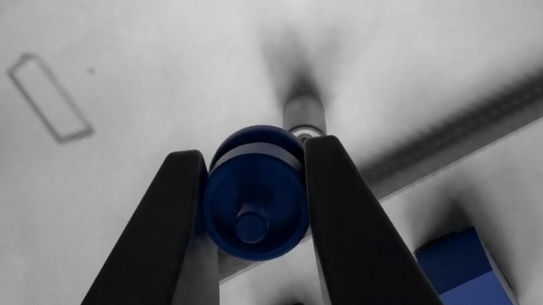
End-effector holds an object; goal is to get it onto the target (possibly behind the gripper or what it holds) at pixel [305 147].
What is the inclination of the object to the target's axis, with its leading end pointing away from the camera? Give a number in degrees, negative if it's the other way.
11
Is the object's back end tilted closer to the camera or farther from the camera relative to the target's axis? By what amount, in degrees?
Closer, 11°
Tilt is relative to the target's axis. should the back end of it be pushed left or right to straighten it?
right
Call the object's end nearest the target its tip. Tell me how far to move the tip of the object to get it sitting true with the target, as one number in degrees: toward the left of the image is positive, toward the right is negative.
2°
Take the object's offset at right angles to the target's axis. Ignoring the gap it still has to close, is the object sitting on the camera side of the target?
Yes
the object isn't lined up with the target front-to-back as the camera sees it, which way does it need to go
back, away from the camera
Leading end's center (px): [263, 176]
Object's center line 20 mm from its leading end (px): [252, 221]
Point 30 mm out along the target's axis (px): [308, 232]
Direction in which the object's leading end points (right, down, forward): [0.08, -0.19, 0.98]
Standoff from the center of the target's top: 32.4 mm
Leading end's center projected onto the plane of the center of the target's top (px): [268, 94]
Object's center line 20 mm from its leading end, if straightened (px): [257, 254]
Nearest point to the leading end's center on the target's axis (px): [309, 241]
